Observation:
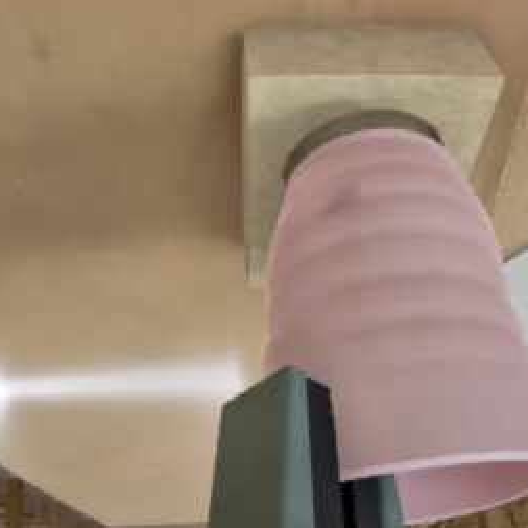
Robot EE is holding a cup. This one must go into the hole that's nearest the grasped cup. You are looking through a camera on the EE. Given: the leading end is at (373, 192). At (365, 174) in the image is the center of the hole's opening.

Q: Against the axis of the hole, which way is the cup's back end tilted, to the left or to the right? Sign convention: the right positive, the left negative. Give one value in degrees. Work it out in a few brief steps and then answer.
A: Leading end at (373, 192)
50 mm back along its center line: (396, 322)
If it were straight, that would be at (409, 319)
The difference has a component of 13.2 px to the left
At about 3.49 px/mm, that's 13.2 / 3.49 = 3.8 mm
Its back end leans asin(3.8 / 50) = 4° that way, so its leading end points to the right
Answer: -4

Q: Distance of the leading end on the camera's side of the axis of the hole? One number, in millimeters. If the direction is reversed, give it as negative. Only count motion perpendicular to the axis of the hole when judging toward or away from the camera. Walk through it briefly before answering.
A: Leading end at (373, 192), hole at (365, 174)
Gap along the axis ≈ 21.1 mm
Pushed straight in, it lands at (360, 149)
Its miss has a component of 25.5 px nearer to the camera
Scale that way ≈ 1.88 px/mm
Offset = 25.5 / 1.88 = 13.6 mm
Answer: 13.6

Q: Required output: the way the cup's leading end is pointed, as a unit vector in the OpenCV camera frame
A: [-0.05, -0.80, 0.60]

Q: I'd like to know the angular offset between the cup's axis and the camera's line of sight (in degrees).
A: 49

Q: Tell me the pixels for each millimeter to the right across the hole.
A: 2.6

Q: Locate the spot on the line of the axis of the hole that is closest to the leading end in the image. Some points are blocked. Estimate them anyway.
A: (377, 216)
